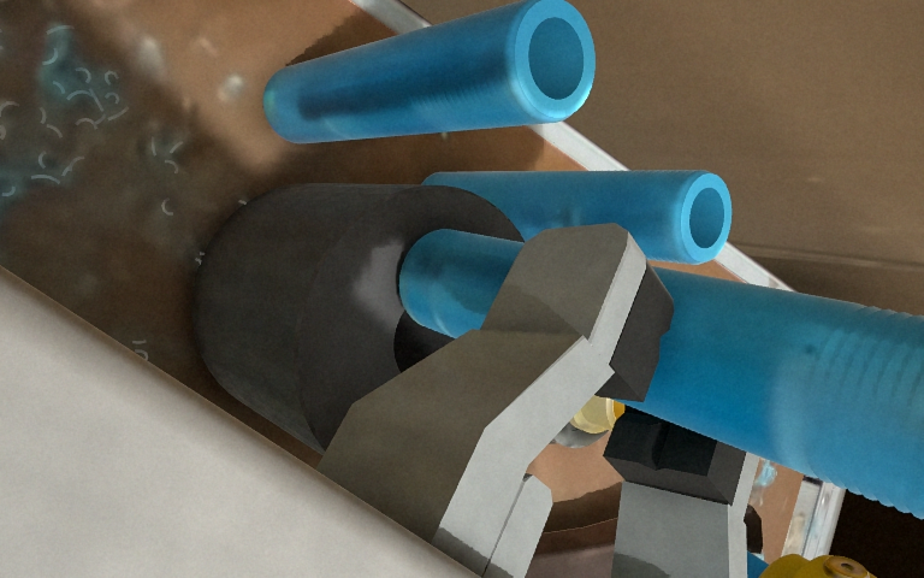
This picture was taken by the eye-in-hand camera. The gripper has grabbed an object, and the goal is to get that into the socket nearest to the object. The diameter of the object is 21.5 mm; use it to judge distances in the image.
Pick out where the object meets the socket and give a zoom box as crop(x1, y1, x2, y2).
crop(310, 0, 790, 480)
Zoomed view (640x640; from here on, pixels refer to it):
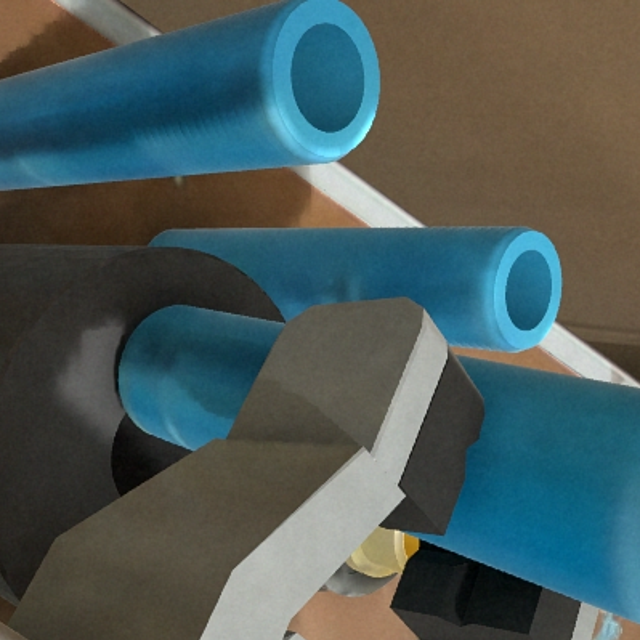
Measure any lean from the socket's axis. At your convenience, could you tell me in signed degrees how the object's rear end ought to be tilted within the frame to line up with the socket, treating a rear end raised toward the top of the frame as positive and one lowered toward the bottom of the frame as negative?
+3°
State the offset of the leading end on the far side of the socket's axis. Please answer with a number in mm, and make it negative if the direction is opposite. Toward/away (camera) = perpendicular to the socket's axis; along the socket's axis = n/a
-4.9
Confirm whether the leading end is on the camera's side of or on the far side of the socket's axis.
Camera's side
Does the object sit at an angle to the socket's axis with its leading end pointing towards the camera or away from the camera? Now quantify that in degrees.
Away, 1°
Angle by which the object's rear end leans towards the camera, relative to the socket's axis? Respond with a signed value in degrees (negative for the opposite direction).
1
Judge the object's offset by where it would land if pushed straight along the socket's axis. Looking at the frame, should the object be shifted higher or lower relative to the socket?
Lower
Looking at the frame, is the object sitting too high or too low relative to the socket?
Too high
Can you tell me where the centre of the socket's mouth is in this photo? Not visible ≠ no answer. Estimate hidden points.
(168, 451)
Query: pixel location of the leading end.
(174, 371)
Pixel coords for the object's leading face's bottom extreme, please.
(156, 436)
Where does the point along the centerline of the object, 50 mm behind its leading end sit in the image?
(412, 438)
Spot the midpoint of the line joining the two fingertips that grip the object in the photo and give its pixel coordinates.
(467, 430)
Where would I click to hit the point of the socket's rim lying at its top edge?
(184, 386)
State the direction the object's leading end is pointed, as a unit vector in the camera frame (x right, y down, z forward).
[-0.59, -0.17, 0.79]
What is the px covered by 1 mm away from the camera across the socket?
4.7
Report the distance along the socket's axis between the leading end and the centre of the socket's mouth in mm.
2.8 mm
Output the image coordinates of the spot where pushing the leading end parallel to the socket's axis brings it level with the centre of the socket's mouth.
(164, 369)
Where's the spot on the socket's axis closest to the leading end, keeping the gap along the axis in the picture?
(178, 454)
